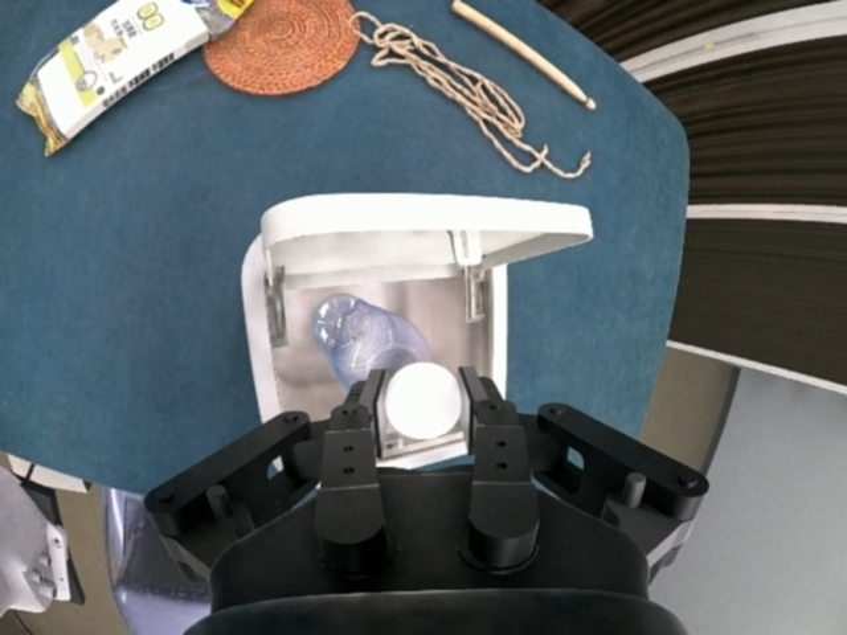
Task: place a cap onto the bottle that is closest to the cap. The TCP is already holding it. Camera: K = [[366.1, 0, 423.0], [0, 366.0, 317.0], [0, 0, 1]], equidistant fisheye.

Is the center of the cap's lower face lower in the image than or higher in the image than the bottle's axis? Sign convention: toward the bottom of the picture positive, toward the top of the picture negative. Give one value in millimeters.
0
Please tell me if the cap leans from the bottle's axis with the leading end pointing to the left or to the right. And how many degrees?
right, 22°
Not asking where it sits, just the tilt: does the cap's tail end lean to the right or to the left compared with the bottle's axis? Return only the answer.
left
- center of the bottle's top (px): x=395, y=372
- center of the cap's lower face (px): x=423, y=396
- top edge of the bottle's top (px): x=394, y=342
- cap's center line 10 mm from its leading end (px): x=423, y=406
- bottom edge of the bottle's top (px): x=396, y=399
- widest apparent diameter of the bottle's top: 60 px
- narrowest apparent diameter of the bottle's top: 54 px
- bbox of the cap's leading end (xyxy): [386, 362, 459, 428]
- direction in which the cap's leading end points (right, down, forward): [-0.01, -0.21, 0.98]
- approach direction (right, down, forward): [-0.39, -0.15, 0.91]
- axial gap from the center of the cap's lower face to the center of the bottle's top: 35 mm
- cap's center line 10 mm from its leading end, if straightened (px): x=432, y=405
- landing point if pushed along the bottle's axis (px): x=396, y=372
